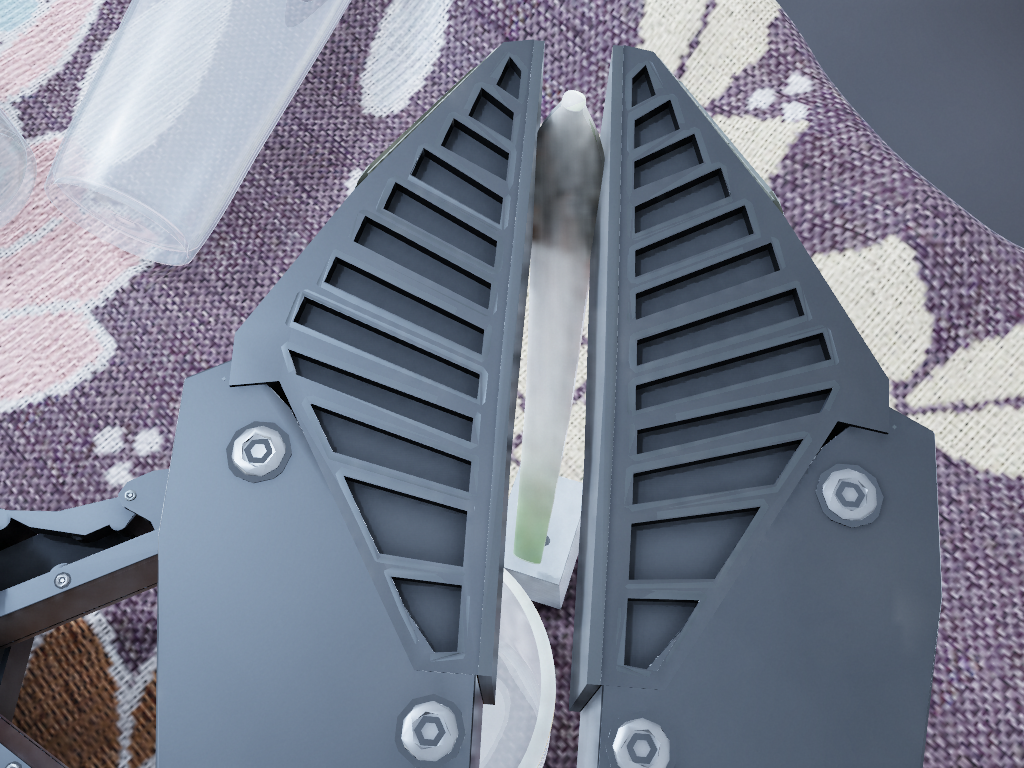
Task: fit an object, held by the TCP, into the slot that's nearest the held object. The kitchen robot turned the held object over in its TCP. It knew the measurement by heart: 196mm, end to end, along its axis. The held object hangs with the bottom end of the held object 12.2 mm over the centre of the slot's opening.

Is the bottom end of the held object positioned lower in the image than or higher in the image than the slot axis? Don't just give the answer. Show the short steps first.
Leading end at [527, 557], slot at [532, 537]
Gap along the axis ≈ 12.2 mm
Pushed straight in, it lands at [528, 567]
Its miss has a component of 30.6 px toward the bottom of the picture
Scale that way ≈ 3.28 px/mm
Offset = 30.6 / 3.28 = 9.3 mm
So: lower

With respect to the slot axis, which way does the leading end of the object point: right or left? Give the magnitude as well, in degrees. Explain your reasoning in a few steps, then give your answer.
Leading end at [527, 557]
50 mm back along its center line: [532, 509]
If it were straight, that would be at [518, 508]
The difference has a component of 13.9 px right
At about 4.17 px/mm, that's 13.9 / 4.17 = 3.3 mm
Its upper end leans asin(3.3 / 50) = 4° that way, so its leading end points left
So: left, 4 deg

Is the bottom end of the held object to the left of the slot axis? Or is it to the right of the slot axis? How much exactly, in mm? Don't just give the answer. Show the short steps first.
Leading end at [527, 557], slot at [532, 537]
Gap along the axis ≈ 12.2 mm
Pushed straight in, it lands at [528, 567]
Its miss has a component of 4.3 px left
Scale that way ≈ 3.33 px/mm
Offset = 4.3 / 3.33 = 1.3 mm
So: left, 1.3 mm

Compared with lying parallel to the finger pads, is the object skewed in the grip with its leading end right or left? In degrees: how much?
0 deg
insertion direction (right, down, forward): [0.06, 0.40, 0.91]
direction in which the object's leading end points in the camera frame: [-0.01, 0.40, 0.92]
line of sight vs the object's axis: 13 deg
